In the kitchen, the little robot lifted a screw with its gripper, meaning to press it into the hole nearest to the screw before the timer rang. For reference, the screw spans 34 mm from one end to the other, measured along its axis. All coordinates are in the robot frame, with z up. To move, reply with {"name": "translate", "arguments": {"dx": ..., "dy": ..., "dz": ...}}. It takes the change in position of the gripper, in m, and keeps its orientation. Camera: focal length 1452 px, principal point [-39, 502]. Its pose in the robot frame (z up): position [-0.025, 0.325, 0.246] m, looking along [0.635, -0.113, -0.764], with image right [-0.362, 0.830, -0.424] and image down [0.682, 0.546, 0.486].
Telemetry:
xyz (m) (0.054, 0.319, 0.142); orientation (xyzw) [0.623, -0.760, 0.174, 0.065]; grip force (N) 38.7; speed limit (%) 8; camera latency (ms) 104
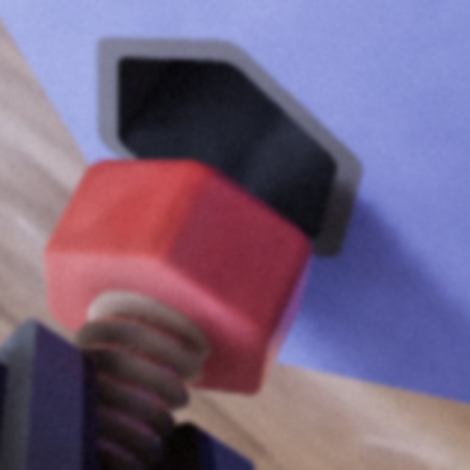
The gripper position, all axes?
(0.054, 0.319, 0.142)
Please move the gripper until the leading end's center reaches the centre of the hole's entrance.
{"name": "translate", "arguments": {"dx": -0.004, "dy": -0.003, "dz": -0.006}}
